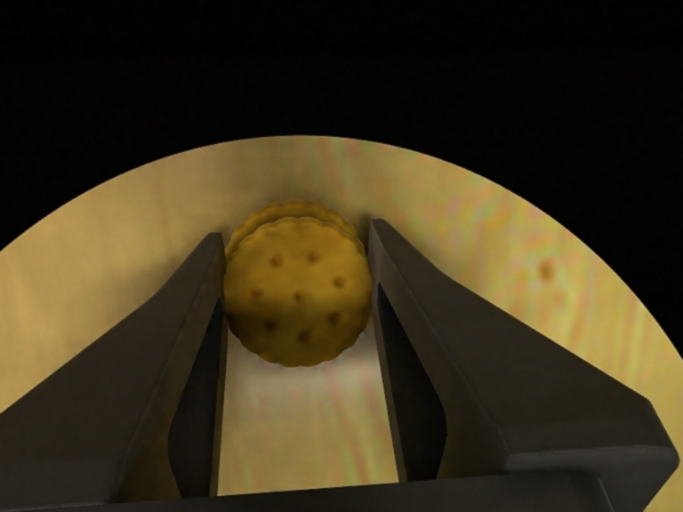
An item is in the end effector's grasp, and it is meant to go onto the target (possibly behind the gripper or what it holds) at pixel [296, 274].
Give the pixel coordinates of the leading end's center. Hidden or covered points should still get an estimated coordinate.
x=298, y=289

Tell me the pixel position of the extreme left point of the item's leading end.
x=223, y=298

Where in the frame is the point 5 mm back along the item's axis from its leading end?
x=299, y=295

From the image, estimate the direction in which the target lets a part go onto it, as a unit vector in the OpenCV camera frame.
[-0.10, -0.27, 0.96]

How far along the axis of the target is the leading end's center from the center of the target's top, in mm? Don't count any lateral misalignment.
4 mm

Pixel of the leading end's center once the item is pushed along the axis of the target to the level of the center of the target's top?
x=298, y=284

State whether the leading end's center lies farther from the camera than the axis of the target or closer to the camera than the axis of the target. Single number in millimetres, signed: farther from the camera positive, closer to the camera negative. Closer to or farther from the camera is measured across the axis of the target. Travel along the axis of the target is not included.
3

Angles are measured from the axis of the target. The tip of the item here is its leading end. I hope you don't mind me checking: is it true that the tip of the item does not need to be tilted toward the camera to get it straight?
No

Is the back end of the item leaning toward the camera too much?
Yes
